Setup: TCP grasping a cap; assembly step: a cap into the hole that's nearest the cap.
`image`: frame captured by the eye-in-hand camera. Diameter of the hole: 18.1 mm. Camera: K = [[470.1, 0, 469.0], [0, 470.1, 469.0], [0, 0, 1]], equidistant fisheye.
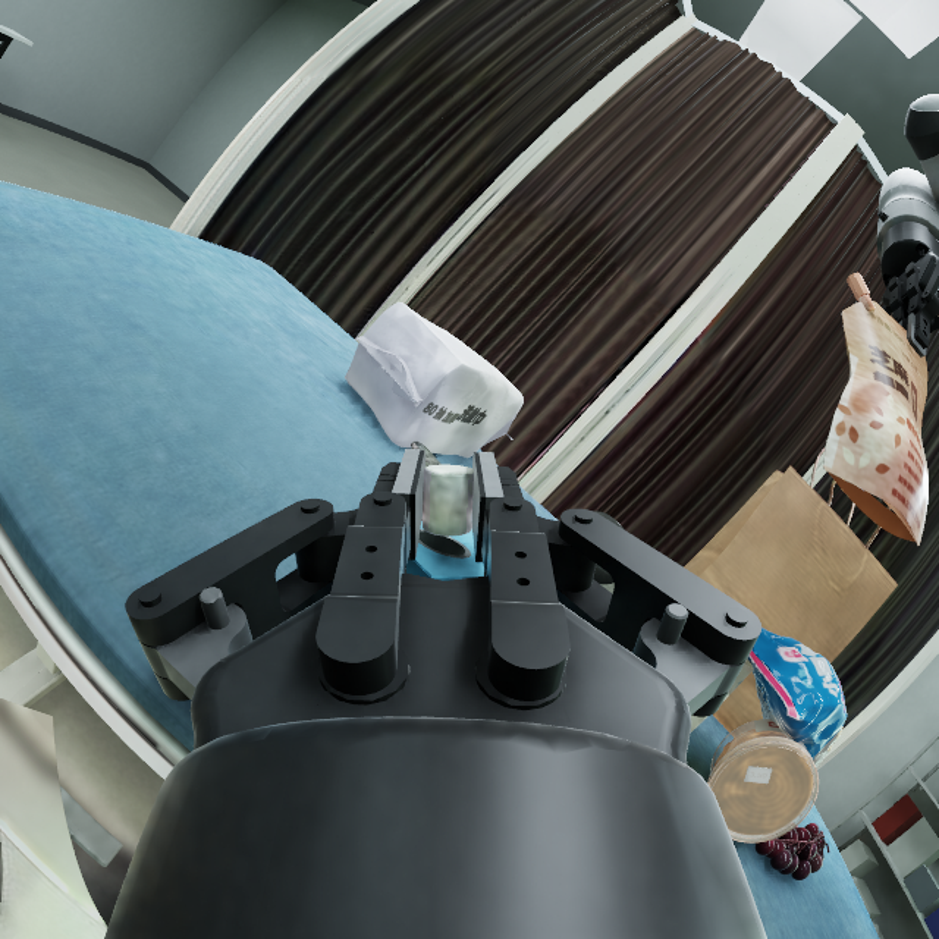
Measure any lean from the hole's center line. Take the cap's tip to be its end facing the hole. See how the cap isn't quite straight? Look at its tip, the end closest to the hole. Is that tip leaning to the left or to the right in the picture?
Right
